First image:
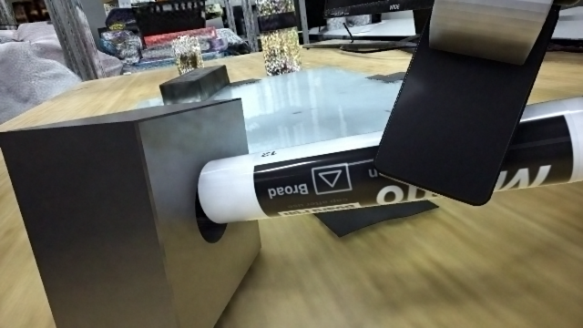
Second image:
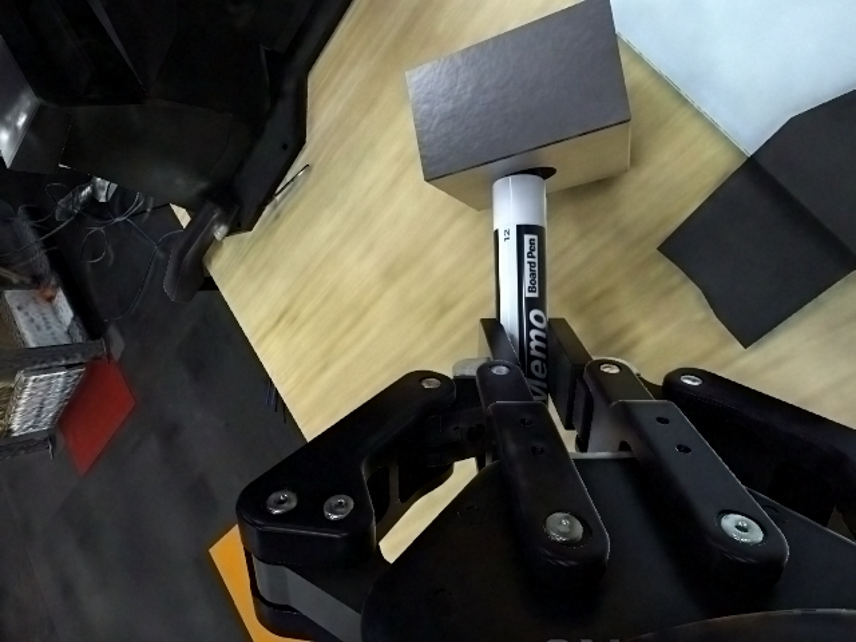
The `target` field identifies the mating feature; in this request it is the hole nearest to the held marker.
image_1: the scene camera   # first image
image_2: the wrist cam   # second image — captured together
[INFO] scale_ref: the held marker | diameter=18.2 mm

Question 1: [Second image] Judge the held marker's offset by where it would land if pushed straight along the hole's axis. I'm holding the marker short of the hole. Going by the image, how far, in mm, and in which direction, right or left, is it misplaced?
2 mm, left
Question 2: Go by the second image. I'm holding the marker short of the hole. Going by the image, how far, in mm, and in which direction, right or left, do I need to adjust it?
2 mm, right
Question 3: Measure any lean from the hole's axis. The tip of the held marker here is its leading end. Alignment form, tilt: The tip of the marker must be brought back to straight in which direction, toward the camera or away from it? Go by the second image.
The tip must be brought back 7° toward the camera.
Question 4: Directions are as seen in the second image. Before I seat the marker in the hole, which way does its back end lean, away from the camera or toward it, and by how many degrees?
Toward the camera, by 7 degrees.
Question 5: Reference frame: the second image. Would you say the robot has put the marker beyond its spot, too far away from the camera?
No
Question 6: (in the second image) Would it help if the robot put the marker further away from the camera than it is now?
Yes
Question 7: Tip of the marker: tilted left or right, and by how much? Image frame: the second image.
Right by 8°
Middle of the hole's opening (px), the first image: (214, 204)
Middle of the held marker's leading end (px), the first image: (216, 191)
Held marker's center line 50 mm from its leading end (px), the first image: (395, 165)
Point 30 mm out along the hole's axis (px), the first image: (314, 202)
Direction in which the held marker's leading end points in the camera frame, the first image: [-0.91, 0.15, 0.38]
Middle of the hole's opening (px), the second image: (524, 178)
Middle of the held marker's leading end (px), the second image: (518, 183)
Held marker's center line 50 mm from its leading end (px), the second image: (521, 326)
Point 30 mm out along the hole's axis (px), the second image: (539, 261)
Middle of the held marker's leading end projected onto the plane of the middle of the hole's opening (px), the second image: (517, 177)
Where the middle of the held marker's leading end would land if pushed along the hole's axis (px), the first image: (209, 192)
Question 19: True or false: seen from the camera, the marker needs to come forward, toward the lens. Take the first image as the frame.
False
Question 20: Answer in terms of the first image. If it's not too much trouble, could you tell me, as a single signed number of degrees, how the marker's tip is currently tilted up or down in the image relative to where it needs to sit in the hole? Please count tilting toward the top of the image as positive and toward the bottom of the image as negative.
-5°
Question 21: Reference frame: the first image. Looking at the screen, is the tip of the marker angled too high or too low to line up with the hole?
Too low
